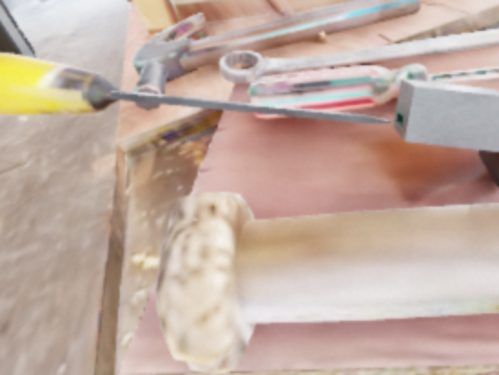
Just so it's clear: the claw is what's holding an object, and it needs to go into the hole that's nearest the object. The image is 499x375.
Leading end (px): (388, 121)
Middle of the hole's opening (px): (399, 119)
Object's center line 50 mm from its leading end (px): (262, 109)
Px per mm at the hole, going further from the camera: 0.7
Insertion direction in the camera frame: [0.99, 0.11, 0.00]
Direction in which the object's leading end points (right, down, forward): [1.00, 0.10, 0.00]
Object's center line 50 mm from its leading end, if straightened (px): (262, 107)
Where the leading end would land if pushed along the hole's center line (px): (398, 122)
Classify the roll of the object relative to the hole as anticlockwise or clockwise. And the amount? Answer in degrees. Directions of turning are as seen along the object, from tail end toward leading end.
Unclear from this view: probably between 21.0 degrees clockwise and 18.0 degrees anticlockwise. I'd look again from closer, or from another side.
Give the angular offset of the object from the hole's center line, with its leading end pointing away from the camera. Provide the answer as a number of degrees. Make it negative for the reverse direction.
-0.3
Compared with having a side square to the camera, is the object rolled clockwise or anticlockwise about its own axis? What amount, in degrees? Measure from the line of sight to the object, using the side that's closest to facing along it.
Unclear from this view: probably between 29.0 degrees clockwise and 11.0 degrees anticlockwise. A closer look or another angle would help.
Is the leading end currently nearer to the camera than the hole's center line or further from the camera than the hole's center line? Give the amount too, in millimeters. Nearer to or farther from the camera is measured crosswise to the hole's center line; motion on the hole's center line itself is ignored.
Hard to tell from this view: probably between 4 mm nearer and 8 mm further. I'd look again from closer, or from another side.
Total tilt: 0.9 degrees
